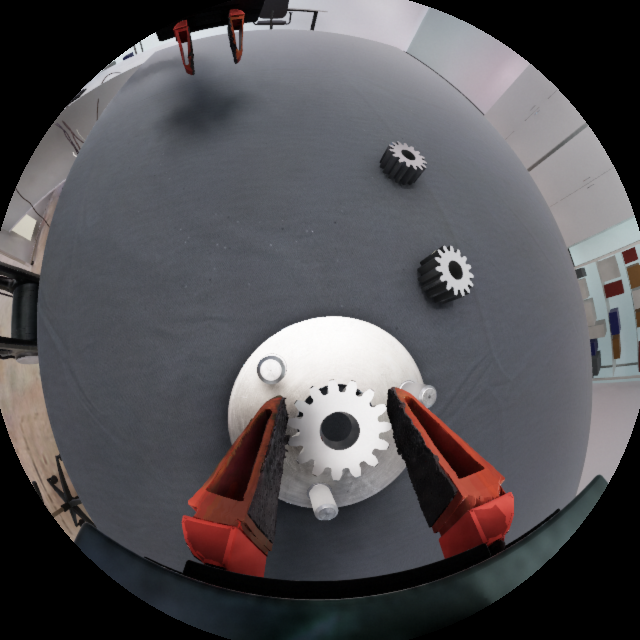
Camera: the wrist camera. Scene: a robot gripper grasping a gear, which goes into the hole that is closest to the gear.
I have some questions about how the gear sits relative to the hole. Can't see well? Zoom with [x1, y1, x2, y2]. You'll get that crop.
[210, 300, 420, 510]
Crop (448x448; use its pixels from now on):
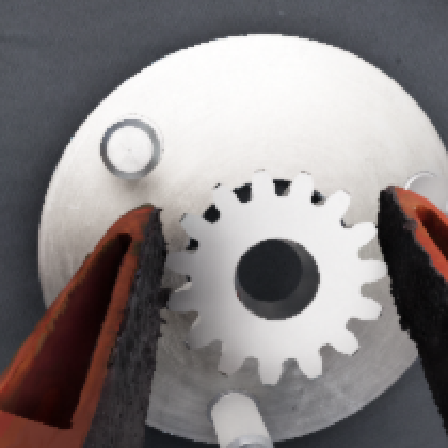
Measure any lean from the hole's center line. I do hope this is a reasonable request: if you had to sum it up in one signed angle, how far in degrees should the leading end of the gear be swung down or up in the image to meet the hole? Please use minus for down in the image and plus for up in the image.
+14°
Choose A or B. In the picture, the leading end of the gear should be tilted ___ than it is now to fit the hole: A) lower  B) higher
B
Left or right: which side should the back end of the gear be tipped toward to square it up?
Right
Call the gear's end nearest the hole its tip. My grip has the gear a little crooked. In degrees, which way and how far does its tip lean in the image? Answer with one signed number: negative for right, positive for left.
-11°
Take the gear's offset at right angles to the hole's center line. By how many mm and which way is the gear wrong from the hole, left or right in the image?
8 mm left
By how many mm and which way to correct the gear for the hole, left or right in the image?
8 mm right
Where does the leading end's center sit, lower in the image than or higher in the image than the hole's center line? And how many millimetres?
7 mm higher
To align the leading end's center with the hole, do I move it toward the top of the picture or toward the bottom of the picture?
down
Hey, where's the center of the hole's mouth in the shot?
x=271, y=262
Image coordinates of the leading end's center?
x=269, y=270
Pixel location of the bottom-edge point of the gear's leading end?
x=269, y=356
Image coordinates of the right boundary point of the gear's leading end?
x=358, y=262
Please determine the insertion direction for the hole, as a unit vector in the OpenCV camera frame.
[-0.17, 0.16, 0.97]
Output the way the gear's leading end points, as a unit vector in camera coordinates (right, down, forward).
[0.02, 0.39, 0.92]
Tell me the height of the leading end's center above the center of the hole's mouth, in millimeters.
30
